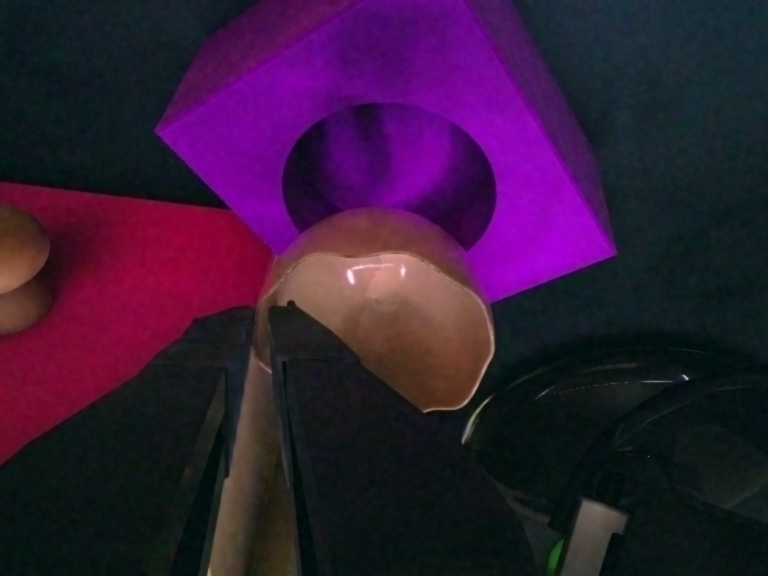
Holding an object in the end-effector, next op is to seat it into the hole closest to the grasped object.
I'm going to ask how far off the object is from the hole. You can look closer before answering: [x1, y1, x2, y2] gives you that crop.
[180, 0, 640, 460]
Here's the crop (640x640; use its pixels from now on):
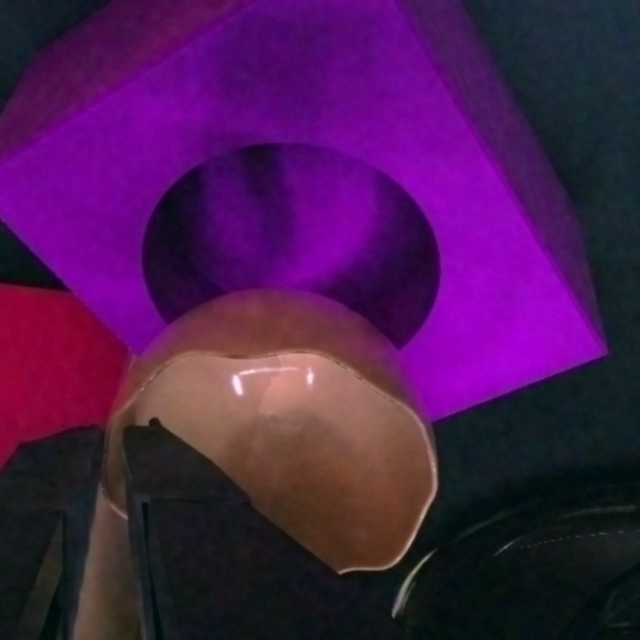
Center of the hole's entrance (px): [289, 275]
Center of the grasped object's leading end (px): [283, 349]
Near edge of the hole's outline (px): [305, 143]
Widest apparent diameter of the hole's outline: 299 px
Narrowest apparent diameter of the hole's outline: 238 px
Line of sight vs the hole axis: 38 degrees
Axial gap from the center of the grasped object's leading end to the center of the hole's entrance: 4.2 mm
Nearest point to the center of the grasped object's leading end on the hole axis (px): [287, 293]
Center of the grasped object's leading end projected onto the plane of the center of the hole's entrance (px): [285, 331]

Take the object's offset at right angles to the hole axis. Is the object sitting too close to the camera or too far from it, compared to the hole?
Too far

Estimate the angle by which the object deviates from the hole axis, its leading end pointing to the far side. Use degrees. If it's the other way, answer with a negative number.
5
